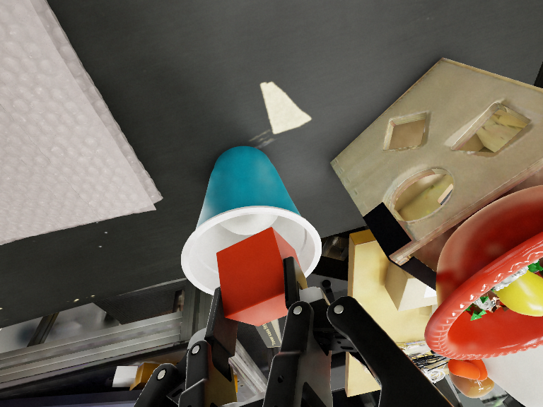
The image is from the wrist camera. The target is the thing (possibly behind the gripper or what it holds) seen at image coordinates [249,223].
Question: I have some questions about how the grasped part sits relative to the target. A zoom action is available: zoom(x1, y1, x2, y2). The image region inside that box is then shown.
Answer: zoom(170, 180, 320, 330)
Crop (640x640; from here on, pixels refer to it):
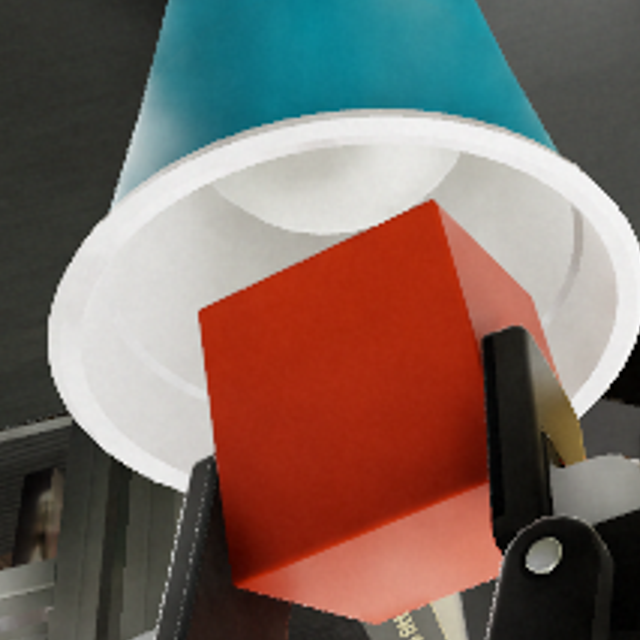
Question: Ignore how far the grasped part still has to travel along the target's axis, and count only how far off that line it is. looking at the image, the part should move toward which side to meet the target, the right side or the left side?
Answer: the left side
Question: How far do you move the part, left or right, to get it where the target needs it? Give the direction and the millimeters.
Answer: 4 mm left
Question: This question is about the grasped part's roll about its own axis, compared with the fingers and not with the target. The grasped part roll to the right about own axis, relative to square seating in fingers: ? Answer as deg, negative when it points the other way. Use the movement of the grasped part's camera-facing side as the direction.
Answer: -1
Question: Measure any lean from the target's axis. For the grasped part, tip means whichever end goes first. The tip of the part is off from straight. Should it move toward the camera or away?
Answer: away
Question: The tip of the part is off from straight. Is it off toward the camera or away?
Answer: toward
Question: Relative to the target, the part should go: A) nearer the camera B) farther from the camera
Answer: B
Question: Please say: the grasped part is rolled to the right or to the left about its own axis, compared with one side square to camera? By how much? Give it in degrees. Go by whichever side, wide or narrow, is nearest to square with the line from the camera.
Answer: left, 21°
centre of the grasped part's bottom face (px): (374, 301)
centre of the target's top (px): (338, 183)
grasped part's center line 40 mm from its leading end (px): (428, 533)
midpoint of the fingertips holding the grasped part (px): (384, 428)
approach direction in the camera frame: [-0.15, -0.63, 0.77]
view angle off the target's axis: 43°
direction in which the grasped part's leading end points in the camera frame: [-0.24, -0.76, 0.60]
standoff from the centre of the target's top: 35 mm
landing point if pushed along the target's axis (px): (355, 163)
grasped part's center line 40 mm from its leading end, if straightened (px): (403, 512)
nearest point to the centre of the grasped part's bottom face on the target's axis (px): (354, 322)
